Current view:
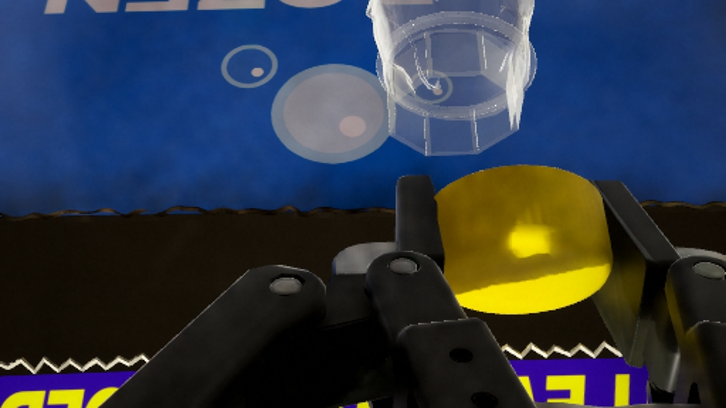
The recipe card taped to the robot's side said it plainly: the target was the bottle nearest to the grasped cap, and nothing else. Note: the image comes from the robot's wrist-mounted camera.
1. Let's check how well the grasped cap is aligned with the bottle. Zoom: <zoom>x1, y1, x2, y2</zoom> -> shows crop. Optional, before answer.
<zoom>340, 38, 710, 408</zoom>
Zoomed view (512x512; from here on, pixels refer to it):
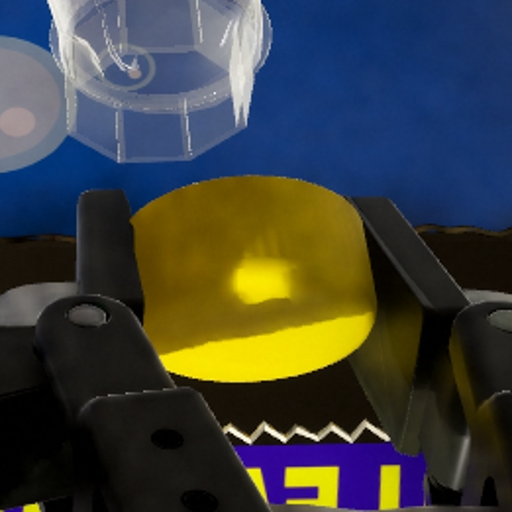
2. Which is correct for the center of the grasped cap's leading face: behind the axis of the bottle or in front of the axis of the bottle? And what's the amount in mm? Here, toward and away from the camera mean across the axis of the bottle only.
4.3 mm behind
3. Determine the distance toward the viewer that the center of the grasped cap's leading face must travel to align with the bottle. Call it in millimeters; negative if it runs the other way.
4.3
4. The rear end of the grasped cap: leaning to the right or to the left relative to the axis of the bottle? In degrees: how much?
0°
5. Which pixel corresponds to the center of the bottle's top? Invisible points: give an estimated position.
[158, 108]
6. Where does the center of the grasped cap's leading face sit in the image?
[239, 240]
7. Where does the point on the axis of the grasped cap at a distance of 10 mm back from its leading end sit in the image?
[246, 300]
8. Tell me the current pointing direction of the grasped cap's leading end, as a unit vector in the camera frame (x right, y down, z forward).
[0.00, -0.85, 0.53]
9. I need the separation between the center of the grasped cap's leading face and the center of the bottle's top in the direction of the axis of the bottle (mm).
22.7
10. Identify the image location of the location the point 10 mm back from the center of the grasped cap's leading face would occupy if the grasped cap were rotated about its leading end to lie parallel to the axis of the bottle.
[246, 300]
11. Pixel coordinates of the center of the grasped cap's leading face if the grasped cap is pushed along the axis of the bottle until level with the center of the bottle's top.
[224, 118]
